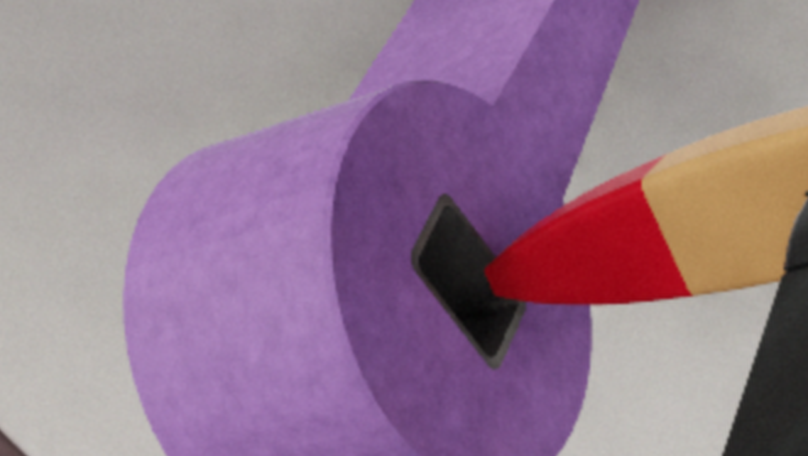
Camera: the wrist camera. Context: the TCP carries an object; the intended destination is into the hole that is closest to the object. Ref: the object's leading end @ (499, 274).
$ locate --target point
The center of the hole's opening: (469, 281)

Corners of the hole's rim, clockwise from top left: (447, 200), (521, 298), (492, 363), (415, 263)
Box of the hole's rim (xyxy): [415, 200, 521, 363]
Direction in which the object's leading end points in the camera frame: [-0.83, 0.27, 0.49]
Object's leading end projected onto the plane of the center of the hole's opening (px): (497, 275)
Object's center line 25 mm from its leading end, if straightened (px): (730, 212)
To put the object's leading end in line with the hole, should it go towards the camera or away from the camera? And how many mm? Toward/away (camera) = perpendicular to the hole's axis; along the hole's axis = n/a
Towards, 4 mm
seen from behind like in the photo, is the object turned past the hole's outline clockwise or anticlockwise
clockwise
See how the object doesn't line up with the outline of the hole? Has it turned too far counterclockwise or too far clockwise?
clockwise
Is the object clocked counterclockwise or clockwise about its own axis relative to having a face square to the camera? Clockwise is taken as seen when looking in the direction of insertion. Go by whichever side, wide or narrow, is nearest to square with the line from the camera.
Counterclockwise
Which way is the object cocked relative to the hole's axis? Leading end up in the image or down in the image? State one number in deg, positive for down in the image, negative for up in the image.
0.1
